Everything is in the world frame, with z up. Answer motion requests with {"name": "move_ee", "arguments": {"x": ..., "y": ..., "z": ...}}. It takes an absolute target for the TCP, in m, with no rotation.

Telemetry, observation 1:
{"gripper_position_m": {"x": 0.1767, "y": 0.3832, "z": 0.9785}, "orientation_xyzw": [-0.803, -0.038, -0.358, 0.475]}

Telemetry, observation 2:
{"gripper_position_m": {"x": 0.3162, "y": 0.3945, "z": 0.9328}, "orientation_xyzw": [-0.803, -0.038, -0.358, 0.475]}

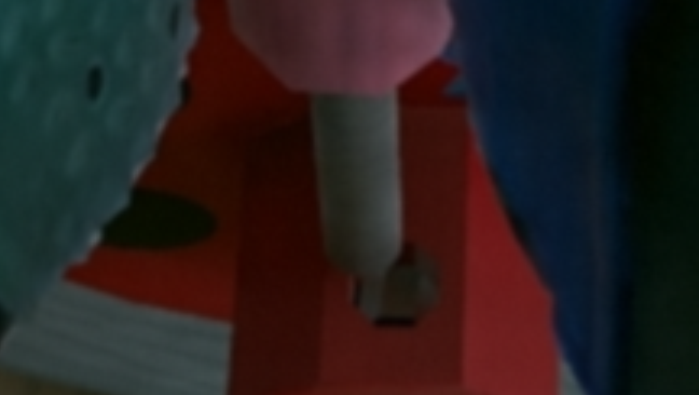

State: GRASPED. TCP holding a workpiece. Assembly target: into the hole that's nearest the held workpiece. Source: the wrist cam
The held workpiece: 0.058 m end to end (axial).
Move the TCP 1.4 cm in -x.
{"name": "move_ee", "arguments": {"x": 0.3022, "y": 0.3945, "z": 0.9328}}

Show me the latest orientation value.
[-0.803, -0.038, -0.358, 0.475]
